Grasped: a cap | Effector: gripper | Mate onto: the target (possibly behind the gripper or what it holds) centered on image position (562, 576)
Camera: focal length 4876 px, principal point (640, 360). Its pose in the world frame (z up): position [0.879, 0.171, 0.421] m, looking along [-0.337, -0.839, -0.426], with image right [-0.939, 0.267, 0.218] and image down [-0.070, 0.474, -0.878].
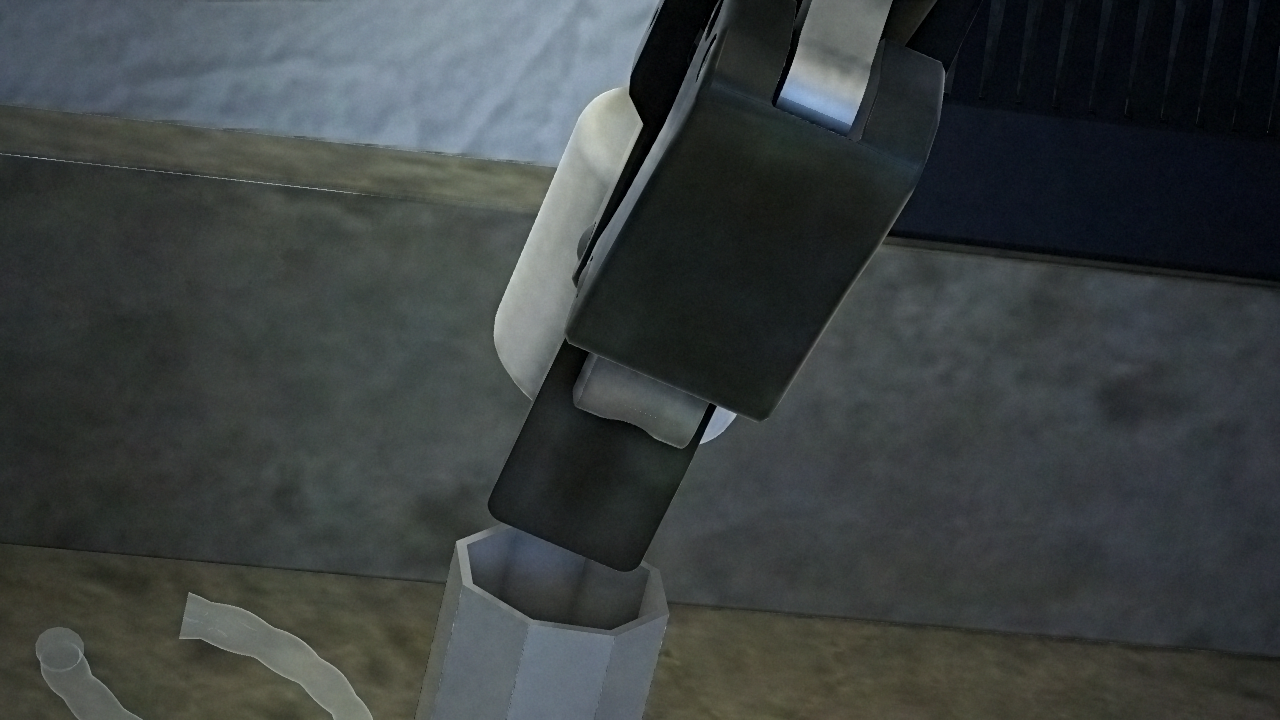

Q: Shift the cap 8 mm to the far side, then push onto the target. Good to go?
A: No. That move goes the wrong way. Swing the cap's rear end 8° left and 7° to the far side, pivoting on its bottom. Shift the cap 8 mm to the near side. Then push it straight on.

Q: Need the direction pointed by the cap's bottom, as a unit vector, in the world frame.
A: [0.08, -0.16, -0.98]

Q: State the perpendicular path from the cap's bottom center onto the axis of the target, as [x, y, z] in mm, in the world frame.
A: [3.1, 7.6, 0.0]

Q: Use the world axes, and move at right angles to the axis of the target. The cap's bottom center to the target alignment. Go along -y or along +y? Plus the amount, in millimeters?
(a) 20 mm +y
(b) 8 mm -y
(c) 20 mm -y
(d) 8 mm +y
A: d

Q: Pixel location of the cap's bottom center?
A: (612, 373)

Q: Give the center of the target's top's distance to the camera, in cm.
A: 64.8 cm

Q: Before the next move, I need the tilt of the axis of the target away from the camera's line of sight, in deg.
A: 62°

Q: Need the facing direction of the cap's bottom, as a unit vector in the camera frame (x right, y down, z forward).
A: [-0.33, 0.78, 0.53]

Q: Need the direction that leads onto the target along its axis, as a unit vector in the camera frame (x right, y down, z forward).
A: [-0.22, 0.88, 0.43]

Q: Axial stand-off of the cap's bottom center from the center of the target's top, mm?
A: 27 mm

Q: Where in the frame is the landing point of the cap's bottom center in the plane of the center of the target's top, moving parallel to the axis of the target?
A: (569, 549)

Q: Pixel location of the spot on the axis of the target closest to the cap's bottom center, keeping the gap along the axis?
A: (605, 400)
